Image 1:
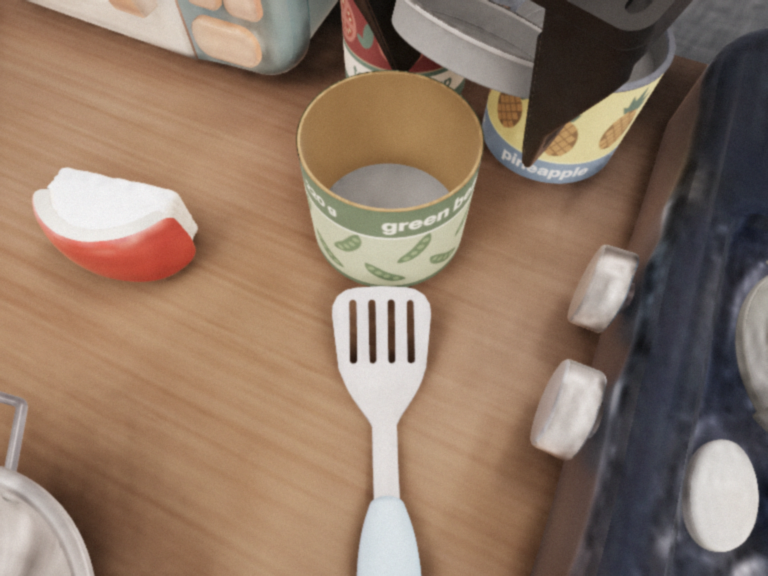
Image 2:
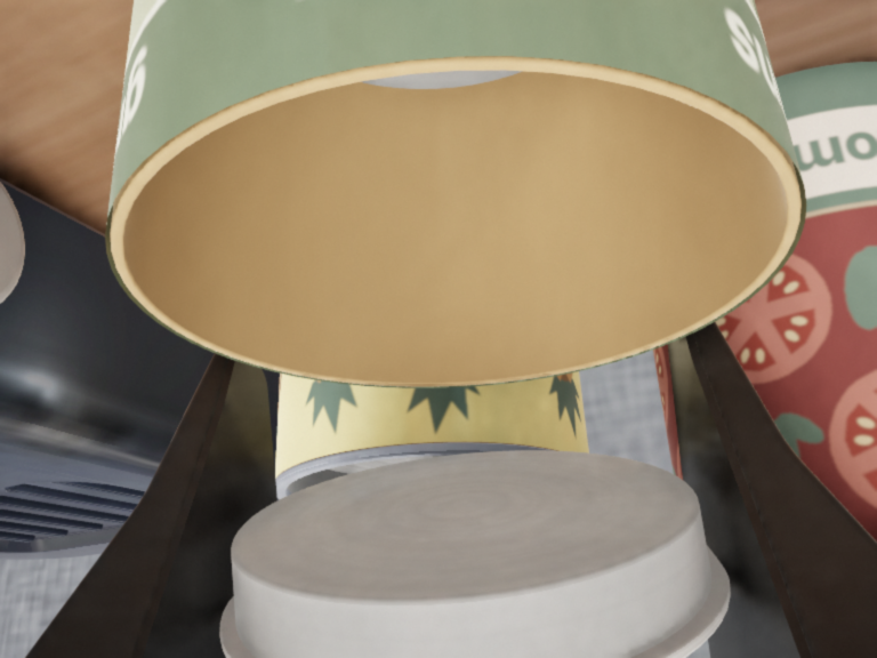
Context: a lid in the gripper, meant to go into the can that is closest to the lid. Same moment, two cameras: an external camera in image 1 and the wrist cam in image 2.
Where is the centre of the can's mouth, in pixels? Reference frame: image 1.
(390, 135)

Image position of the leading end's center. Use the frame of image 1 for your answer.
(475, 54)

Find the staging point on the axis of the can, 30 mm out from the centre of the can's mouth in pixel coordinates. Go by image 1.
(392, 57)

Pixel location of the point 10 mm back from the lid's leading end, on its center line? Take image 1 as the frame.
(489, 22)

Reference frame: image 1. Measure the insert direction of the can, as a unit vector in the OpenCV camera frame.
[-0.01, 0.45, 0.89]

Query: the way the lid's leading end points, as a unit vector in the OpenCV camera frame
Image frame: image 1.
[-0.33, 0.69, 0.65]

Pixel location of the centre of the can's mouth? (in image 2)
(454, 283)

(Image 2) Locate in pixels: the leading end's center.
(462, 504)

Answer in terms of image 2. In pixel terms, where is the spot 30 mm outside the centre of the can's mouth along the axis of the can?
(472, 611)

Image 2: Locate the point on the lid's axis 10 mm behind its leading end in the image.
(470, 579)

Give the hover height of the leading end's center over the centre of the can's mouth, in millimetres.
14.9

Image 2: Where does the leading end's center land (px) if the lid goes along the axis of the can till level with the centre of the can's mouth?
(456, 394)

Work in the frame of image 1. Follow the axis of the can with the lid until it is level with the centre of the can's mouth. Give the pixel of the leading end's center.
(467, 90)

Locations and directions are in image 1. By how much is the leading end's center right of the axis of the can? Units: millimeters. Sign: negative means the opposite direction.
+24.6

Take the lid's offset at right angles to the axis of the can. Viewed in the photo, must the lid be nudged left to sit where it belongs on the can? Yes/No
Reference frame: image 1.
Yes

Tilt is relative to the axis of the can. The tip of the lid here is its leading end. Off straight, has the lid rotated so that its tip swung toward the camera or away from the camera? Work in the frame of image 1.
Toward the camera

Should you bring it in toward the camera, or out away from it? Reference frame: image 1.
In toward the camera

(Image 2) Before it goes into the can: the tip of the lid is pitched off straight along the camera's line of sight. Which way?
Toward the lens

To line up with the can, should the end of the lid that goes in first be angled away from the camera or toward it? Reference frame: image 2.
away
